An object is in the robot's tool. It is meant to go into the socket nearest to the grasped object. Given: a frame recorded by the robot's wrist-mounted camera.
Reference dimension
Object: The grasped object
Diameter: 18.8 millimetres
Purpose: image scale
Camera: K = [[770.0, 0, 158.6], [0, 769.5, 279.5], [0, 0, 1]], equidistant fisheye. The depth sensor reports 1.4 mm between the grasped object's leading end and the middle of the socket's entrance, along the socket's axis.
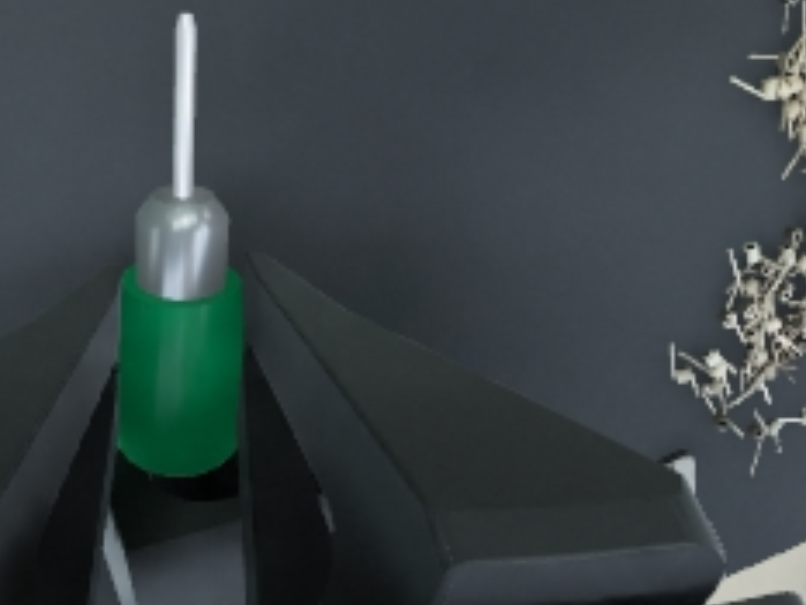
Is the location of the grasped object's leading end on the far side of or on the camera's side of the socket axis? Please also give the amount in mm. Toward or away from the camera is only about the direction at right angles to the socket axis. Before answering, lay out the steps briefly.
Leading end at [177, 440], socket at [212, 459]
Gap along the axis ≈ 1.4 mm
Pushed straight in, it lands at [178, 448]
Its miss has a component of 16.1 px away from the camera
Scale that way ≈ 3.84 px/mm
Offset = 16.1 / 3.84 = 4.2 mm
Answer: Far side, 4.2 mm
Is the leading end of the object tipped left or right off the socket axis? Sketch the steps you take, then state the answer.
Leading end at [177, 440]
50 mm back along its center line: [184, 110]
If it were straight, that would be at [126, 110]
The difference has a component of 57.5 px right
At about 8.03 px/mm, that's 57.5 / 8.03 = 7.2 mm
Its rear end leans asin(7.2 / 50) = 8° that way, so its leading end points left
Answer: Left
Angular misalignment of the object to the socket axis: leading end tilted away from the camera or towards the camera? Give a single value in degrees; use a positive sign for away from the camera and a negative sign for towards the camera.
3
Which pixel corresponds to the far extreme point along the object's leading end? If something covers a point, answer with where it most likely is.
[173, 404]
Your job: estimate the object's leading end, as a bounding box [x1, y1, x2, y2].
[114, 405, 240, 480]
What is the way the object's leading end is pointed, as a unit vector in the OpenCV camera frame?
[-0.01, 0.90, 0.43]
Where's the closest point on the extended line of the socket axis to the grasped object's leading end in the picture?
[211, 451]
